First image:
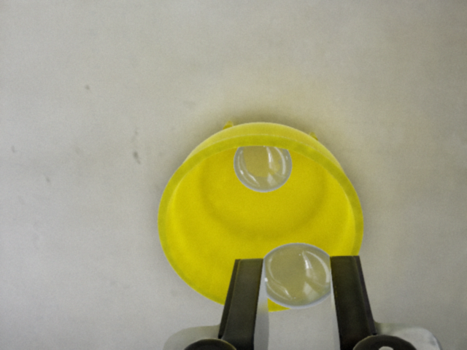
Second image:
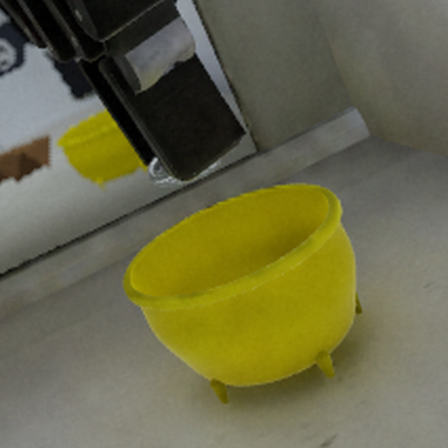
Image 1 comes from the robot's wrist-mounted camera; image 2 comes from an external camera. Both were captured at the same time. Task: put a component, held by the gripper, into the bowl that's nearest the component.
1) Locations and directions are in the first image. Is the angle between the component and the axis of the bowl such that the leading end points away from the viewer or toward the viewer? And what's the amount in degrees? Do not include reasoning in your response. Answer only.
6° toward

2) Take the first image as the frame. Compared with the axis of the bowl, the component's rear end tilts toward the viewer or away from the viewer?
away

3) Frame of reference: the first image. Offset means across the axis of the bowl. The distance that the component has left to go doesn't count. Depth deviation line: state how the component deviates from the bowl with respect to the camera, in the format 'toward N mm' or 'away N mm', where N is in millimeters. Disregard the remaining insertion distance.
toward 0.7 mm

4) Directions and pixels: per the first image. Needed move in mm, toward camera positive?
-0.7 mm

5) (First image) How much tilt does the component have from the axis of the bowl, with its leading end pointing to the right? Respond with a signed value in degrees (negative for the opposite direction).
0
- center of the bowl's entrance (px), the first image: (258, 232)
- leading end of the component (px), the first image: (297, 267)
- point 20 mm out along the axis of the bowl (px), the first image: (255, 276)
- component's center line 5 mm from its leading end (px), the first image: (297, 280)
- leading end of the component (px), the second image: (187, 176)
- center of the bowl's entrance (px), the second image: (225, 237)
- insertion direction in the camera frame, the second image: [0.42, 0.89, 0.19]
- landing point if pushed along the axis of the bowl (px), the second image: (211, 228)
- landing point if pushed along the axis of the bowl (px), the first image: (296, 232)

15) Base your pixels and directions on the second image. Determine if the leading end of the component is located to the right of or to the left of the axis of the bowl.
left

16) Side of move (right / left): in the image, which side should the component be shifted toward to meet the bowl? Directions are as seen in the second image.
Right
